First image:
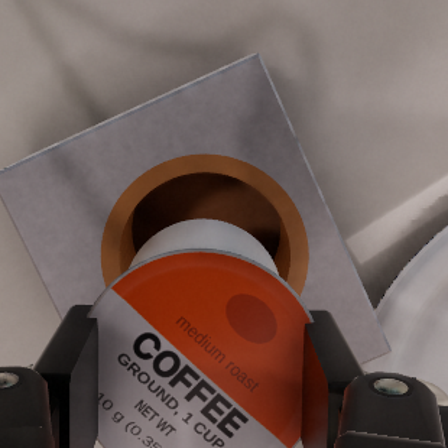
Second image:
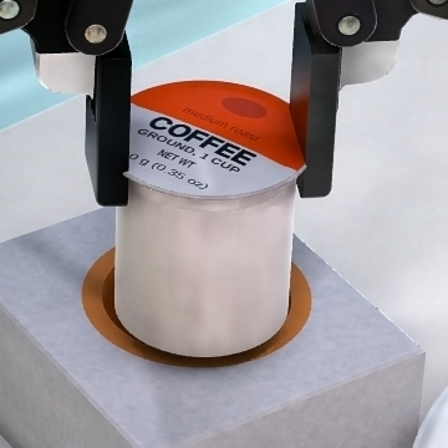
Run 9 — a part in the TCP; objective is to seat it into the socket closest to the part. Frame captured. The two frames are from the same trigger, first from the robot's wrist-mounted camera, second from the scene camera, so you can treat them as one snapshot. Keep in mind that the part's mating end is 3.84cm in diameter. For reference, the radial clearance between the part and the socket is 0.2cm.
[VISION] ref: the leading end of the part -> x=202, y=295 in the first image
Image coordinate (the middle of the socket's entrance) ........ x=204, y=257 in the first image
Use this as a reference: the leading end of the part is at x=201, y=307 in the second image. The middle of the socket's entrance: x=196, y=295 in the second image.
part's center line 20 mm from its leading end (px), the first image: x=201, y=323
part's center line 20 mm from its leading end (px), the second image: x=204, y=233
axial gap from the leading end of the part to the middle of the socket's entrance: 3.2 mm
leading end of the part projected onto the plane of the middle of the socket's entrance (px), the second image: x=200, y=319
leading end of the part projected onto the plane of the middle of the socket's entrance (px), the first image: x=203, y=290
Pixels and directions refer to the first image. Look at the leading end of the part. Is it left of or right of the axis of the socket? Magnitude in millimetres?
0.0 mm
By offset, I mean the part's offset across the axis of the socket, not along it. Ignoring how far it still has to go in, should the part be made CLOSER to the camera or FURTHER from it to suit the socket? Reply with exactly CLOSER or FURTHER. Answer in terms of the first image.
CLOSER
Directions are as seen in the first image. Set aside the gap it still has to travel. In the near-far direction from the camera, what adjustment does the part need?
Move it nearer the camera.
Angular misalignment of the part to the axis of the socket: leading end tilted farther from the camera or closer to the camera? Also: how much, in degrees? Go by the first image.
1.0° farther
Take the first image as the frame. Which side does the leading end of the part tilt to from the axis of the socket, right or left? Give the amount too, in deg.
0.1° left
